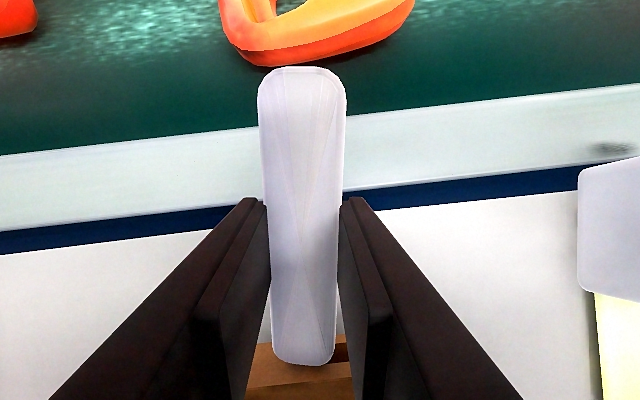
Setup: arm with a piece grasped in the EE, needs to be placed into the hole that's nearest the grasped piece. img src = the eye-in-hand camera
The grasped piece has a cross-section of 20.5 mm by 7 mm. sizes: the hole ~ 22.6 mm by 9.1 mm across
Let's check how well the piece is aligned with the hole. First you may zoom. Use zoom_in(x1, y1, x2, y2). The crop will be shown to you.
zoom_in(130, 60, 470, 400)
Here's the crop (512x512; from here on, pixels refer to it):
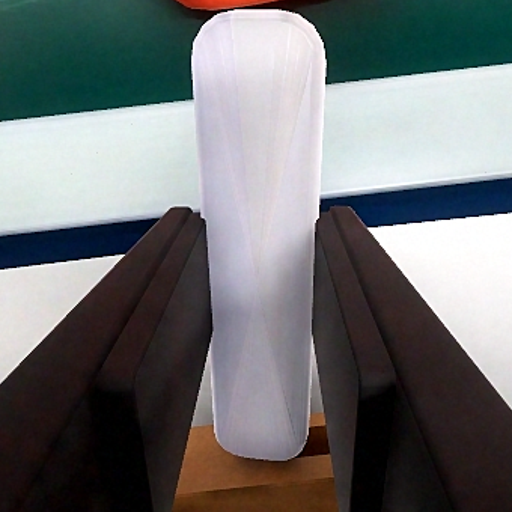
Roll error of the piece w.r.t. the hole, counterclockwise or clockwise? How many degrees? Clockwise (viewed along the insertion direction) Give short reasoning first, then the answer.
Across its leading end, its midline runs from (229, 446) to (294, 453)
Matched to the hole, that would run from (228, 449) to (294, 449)
So it's rolled about 7° clockwise
=> Clockwise, 7°
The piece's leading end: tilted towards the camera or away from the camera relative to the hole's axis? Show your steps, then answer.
If it were straight, the piece would be seen about 51° from end-on
It's seen about 39° from end-on
Its tail end leans 51 - 39 = 12° towards the camera, so its leading end points away from the camera
=> Away
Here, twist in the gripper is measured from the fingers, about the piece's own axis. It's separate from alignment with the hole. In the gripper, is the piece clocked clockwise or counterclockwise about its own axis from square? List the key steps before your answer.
Across its leading end, its midline runs from (229, 446) to (294, 453)
Square in the fingers, that would run from (228, 450) to (294, 449)
So it's rolled about 8° clockwise
=> Clockwise
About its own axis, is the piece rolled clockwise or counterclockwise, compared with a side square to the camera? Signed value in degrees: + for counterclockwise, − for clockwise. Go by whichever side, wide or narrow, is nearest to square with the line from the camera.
-10
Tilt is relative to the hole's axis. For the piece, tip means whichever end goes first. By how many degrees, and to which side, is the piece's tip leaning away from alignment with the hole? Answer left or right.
7 degrees, left
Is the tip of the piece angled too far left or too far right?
Too far left
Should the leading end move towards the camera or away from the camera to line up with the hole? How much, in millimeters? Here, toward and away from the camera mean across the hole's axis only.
Away, 1.5 mm
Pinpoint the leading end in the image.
(261, 449)
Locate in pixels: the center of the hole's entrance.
(327, 438)
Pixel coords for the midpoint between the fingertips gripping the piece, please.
(261, 266)
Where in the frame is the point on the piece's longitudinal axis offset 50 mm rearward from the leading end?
(259, 244)
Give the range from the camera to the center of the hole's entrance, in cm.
10.4 cm
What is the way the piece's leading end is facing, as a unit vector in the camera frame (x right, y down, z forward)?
[-0.01, 0.94, 0.34]
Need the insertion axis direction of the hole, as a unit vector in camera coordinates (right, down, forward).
[0.11, 0.98, 0.15]
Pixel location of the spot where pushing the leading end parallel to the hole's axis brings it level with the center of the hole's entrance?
(262, 454)
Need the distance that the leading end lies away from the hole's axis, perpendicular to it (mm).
15.1 mm
